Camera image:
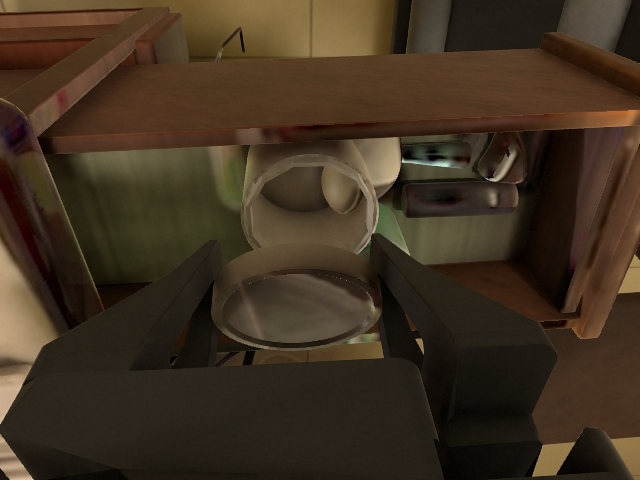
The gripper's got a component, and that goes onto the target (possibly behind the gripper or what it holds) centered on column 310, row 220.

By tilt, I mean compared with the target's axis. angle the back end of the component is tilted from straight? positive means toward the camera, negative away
-19°

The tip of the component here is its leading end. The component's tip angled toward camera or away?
toward

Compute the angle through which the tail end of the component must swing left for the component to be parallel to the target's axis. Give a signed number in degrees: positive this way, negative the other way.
-1

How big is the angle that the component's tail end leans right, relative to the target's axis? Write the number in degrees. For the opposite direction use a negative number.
-1

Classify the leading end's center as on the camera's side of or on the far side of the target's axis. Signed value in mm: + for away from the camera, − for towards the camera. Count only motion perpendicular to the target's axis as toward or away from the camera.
9.0
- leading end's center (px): [297, 290]
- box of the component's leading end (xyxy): [213, 242, 378, 327]
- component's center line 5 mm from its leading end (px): [297, 304]
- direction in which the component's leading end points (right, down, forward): [-0.06, -0.80, 0.60]
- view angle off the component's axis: 59°
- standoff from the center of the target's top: 27.6 mm
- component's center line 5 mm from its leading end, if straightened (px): [297, 301]
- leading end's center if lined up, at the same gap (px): [316, 267]
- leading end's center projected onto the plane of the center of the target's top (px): [294, 242]
